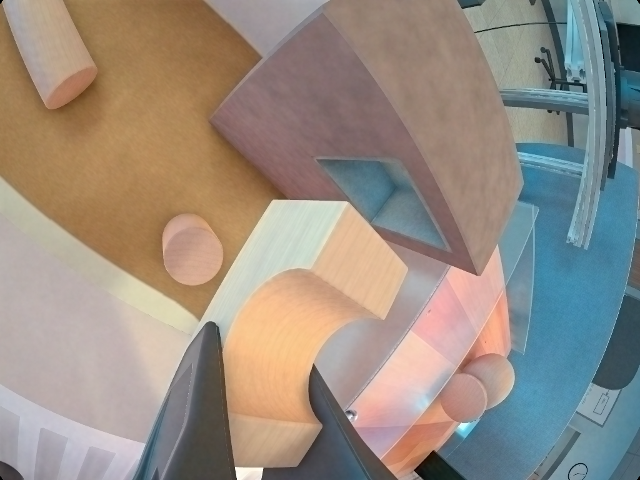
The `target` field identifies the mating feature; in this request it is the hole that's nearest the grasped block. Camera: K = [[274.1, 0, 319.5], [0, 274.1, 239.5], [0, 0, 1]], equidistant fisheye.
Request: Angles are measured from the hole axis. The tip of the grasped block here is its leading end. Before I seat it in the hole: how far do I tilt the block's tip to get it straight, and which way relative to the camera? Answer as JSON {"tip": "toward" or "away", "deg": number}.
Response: {"tip": "toward", "deg": 6}
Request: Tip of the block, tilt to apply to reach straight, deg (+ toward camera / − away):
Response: 6°
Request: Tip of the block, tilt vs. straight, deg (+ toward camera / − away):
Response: -6°
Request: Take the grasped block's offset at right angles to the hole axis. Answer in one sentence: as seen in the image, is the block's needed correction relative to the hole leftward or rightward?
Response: Its needed correction is rightward.
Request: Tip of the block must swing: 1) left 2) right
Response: 2
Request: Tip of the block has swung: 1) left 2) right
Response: 1
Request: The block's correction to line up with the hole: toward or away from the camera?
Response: Away
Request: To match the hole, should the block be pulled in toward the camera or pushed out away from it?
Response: Pushed out
